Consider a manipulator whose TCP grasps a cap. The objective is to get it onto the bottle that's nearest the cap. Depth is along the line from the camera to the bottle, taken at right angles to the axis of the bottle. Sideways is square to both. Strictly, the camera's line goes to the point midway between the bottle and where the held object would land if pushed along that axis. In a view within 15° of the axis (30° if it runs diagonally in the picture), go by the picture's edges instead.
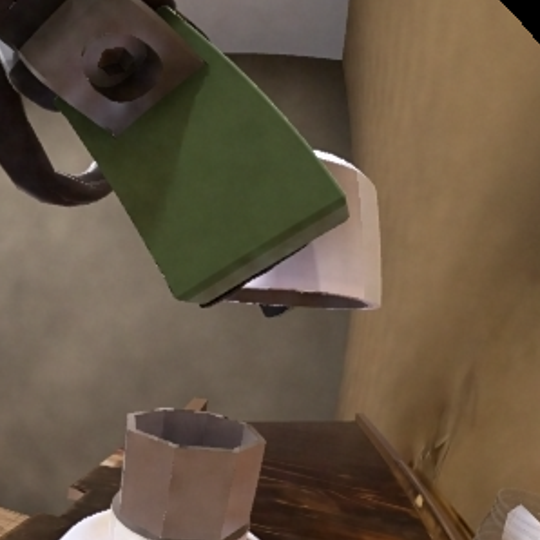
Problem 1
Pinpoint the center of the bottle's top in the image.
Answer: [194, 426]

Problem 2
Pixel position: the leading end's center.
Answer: [282, 299]

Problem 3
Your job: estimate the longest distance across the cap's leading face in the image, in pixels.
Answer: 198 px

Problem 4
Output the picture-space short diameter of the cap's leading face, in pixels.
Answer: 18 px

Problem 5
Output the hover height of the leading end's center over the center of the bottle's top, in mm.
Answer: 25.2 mm

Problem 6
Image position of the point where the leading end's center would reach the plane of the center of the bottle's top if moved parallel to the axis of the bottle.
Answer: [261, 447]

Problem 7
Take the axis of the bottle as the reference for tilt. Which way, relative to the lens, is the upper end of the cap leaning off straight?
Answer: Away from the lens

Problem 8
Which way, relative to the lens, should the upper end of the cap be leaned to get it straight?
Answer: Toward the lens

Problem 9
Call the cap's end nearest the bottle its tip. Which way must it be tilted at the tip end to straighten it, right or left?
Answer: left

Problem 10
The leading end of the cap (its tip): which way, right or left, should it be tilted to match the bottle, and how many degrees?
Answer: Left, 4°

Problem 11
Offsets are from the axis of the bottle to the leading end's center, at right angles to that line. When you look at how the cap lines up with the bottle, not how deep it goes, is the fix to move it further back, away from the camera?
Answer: Yes

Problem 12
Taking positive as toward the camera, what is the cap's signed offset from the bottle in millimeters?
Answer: +5.8 mm

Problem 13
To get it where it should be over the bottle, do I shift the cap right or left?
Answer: left

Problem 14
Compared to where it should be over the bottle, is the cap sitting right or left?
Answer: right
